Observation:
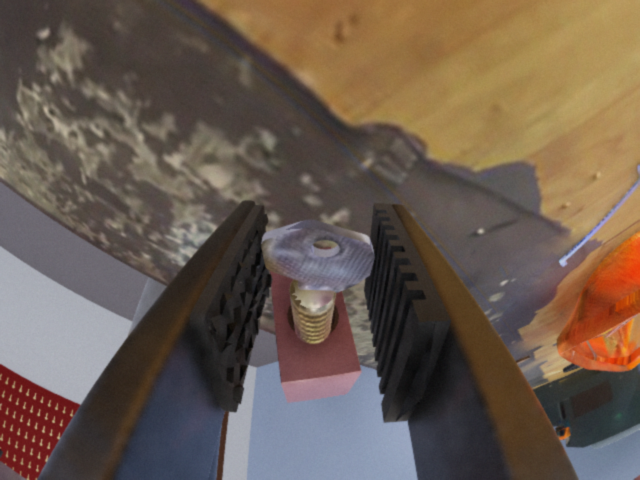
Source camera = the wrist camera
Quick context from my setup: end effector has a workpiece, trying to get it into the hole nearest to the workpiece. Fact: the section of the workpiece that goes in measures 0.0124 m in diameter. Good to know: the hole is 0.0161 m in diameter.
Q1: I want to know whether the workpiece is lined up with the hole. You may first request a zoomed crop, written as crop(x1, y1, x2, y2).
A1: crop(210, 220, 390, 400)
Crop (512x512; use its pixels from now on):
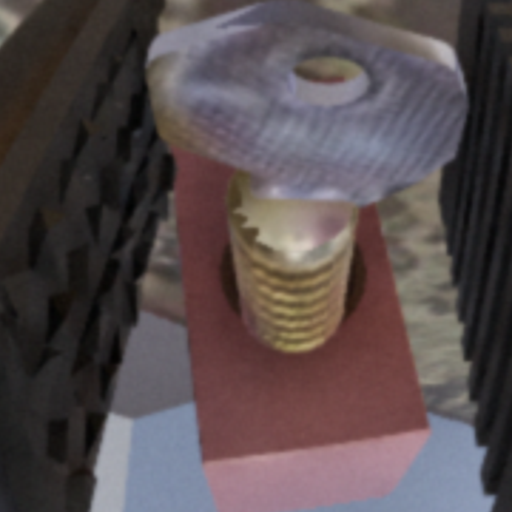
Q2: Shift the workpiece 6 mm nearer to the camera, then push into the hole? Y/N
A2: No. That move goes the wrong way. Tilt the workpiece's tail end 3° further from the camera, pivoting on its leading end. Move the workpiece 6 mm further from the camera. Then slide it straight in.
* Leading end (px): (292, 307)
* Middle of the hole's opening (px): (293, 270)
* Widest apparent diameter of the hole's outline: 127 px
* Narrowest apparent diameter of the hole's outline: 113 px
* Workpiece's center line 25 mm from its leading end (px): (292, 214)
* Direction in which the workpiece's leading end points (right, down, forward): [-0.02, 0.61, 0.79]
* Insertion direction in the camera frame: [-0.05, 0.66, 0.75]
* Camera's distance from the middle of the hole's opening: 10.7 cm
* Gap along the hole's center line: 3 mm
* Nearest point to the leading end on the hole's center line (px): (293, 261)
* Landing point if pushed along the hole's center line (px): (291, 316)
